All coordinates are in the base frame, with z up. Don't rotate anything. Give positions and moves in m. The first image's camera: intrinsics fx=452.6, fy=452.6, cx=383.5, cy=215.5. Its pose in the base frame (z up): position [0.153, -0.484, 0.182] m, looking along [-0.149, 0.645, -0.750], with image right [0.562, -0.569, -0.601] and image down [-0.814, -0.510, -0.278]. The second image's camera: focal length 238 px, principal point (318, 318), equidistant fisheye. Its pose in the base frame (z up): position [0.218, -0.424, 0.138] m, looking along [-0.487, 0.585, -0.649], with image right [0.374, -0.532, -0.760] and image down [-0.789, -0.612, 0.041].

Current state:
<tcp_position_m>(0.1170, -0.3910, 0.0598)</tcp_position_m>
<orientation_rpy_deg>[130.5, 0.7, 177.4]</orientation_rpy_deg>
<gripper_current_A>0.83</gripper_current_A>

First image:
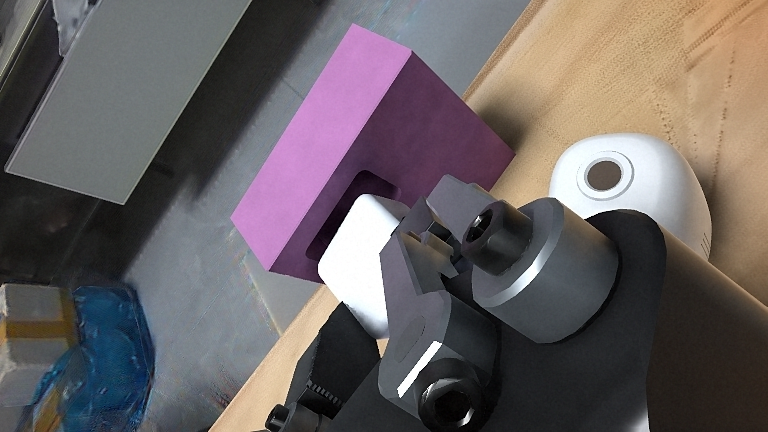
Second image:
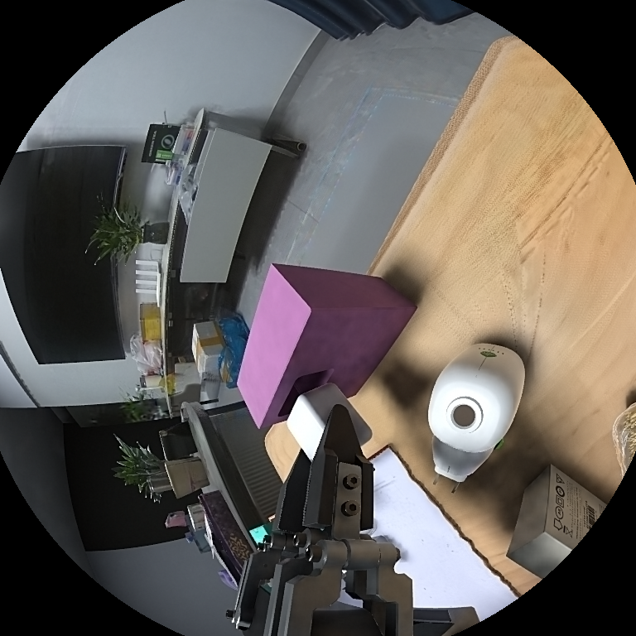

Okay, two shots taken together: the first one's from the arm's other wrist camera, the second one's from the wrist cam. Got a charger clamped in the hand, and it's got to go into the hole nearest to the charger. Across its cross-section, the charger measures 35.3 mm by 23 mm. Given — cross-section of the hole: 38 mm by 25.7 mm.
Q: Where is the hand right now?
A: (0.1170, -0.3910, 0.0598)
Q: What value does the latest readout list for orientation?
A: [130.5, 0.7, 177.4]
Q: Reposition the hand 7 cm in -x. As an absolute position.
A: (0.0470, -0.3910, 0.0598)
